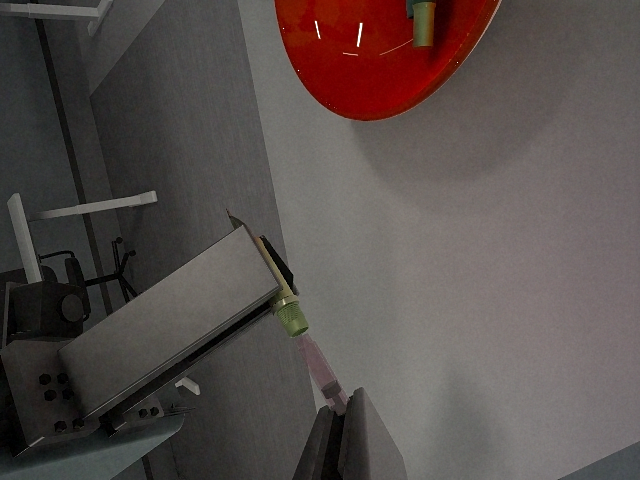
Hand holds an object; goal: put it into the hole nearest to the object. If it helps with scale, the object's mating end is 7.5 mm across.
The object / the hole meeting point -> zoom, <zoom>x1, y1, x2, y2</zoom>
<zoom>250, 310, 360, 420</zoom>
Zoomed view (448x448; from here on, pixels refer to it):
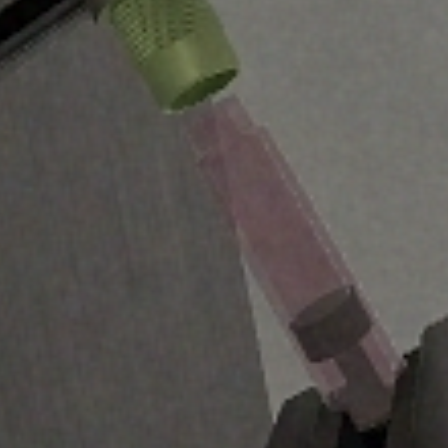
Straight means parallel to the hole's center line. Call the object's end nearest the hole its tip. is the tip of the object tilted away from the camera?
no
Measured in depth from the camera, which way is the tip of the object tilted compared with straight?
Toward the camera
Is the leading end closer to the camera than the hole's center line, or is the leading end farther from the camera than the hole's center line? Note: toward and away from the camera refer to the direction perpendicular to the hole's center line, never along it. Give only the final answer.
closer
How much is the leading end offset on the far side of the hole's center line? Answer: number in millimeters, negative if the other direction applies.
-5
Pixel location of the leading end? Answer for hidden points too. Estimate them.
(210, 110)
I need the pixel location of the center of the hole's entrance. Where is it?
(203, 90)
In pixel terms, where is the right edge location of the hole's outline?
(238, 70)
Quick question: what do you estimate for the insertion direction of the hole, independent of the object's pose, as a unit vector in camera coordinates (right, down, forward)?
[-0.50, -0.79, 0.36]
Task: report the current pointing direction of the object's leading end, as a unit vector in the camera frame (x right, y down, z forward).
[-0.50, -0.87, 0.01]
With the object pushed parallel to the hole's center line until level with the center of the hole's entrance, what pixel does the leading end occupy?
(193, 80)
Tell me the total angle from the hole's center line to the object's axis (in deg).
21 deg
